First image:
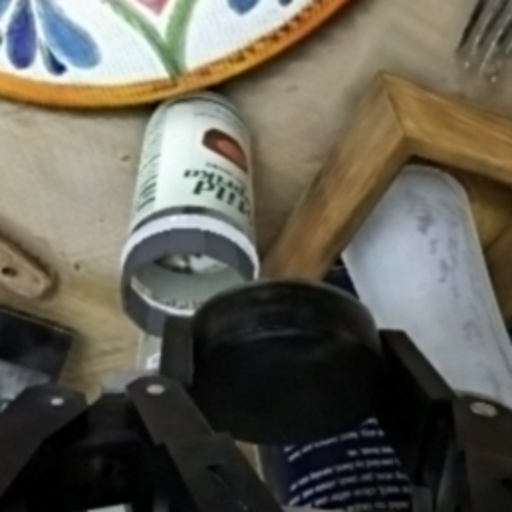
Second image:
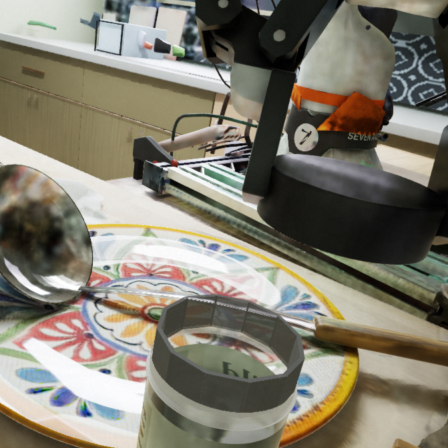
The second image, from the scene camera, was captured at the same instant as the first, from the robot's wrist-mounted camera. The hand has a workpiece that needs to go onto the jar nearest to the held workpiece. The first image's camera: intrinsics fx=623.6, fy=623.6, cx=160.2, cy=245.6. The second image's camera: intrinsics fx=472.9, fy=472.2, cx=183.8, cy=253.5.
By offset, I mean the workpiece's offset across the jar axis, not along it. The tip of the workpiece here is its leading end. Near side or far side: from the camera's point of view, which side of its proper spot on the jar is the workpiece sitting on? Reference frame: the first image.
Near side

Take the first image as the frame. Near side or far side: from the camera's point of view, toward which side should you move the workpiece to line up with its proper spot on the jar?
Far side

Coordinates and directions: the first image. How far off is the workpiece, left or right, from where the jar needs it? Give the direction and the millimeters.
26.7 mm right
